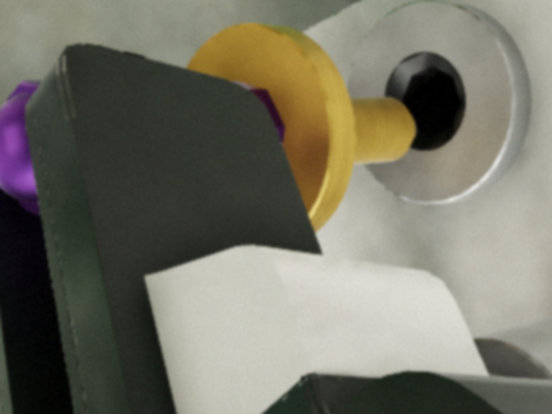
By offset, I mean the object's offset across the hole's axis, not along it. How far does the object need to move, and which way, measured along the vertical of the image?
3.4 mm toward the top
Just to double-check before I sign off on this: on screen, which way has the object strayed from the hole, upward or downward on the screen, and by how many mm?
Downward, 3.4 mm
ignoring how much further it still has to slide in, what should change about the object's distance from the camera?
make it closer
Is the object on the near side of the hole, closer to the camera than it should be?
No
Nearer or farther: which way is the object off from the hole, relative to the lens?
Farther
